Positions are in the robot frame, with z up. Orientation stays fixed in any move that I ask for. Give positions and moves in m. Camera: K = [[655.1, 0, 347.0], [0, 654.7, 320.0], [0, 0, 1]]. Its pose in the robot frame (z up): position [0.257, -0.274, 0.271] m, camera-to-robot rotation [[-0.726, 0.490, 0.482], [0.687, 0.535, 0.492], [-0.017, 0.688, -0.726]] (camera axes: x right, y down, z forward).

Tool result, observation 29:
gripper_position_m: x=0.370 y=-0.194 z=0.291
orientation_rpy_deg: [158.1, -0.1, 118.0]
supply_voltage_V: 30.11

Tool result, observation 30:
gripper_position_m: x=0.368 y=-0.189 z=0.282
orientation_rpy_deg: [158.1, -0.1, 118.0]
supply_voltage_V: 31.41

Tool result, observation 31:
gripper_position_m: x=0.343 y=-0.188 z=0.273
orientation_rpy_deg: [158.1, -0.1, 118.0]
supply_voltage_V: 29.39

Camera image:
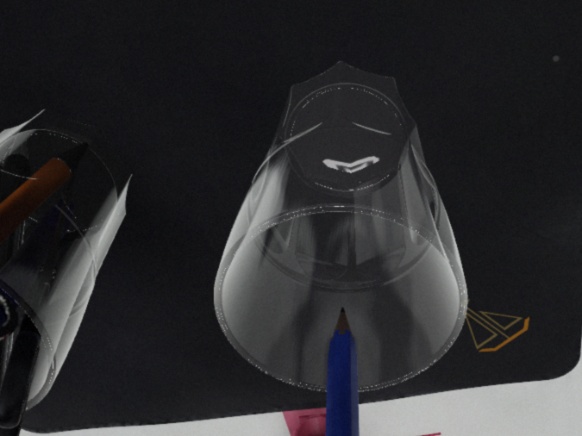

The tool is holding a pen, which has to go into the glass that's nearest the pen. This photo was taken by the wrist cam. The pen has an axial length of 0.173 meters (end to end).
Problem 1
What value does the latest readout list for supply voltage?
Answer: 29.39 V

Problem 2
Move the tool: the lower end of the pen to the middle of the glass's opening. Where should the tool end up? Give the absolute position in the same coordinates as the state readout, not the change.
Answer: x=0.348 y=-0.184 z=0.269

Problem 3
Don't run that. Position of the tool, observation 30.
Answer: x=0.368 y=-0.189 z=0.282
